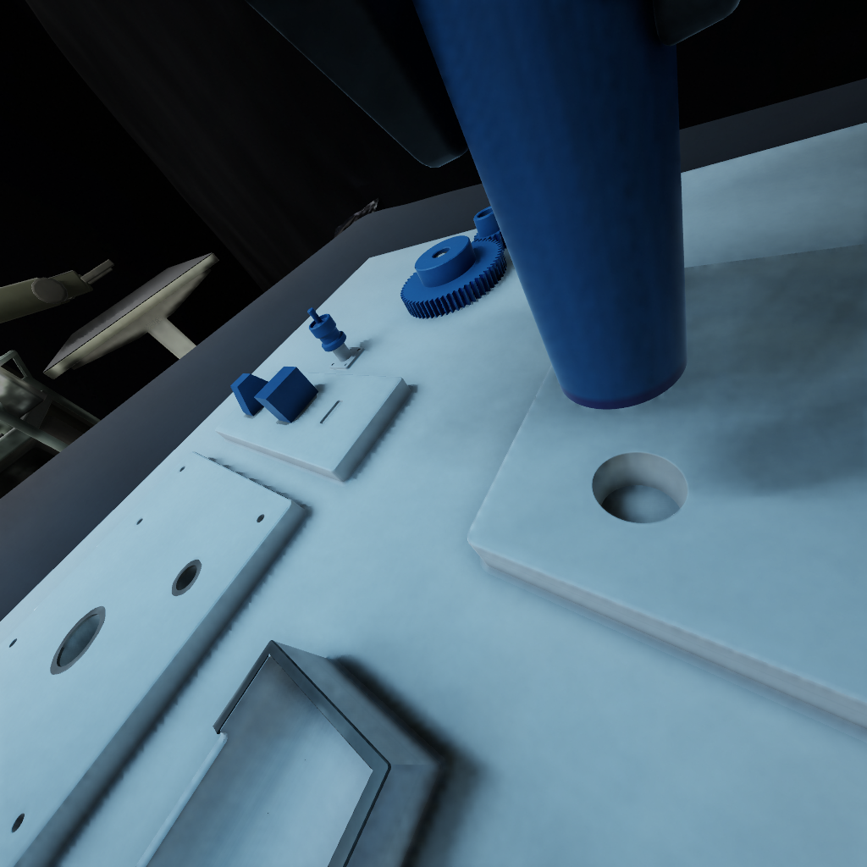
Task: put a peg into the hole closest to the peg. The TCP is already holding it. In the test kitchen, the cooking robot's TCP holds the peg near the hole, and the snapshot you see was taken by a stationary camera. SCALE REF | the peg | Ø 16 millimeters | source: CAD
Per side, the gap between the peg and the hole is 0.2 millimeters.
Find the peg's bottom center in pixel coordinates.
x=617, y=367
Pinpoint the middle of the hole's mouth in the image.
x=636, y=485
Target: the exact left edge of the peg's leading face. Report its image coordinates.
x=559, y=379
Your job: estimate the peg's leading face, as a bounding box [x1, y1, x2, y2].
[559, 329, 687, 411]
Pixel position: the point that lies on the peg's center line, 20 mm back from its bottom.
x=588, y=233
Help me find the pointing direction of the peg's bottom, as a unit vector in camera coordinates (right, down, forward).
[0.49, 0.59, 0.64]
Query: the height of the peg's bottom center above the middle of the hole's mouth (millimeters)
34
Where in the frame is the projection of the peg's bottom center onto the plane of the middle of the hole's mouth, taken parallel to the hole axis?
x=630, y=491
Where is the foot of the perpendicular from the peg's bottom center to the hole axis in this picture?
x=627, y=358
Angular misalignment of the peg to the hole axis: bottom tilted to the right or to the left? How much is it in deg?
4.1 degrees right
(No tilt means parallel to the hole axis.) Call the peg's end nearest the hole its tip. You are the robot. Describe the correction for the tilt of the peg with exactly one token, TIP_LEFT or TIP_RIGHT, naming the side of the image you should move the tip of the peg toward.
TIP_LEFT
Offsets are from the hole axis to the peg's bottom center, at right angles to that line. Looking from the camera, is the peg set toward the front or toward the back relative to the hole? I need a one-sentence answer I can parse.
It is set toward the front.
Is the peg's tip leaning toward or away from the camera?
It's leaning away from the camera.
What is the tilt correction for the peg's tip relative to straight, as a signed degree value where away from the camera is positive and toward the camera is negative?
-2.1°
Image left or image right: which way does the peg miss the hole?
Image left
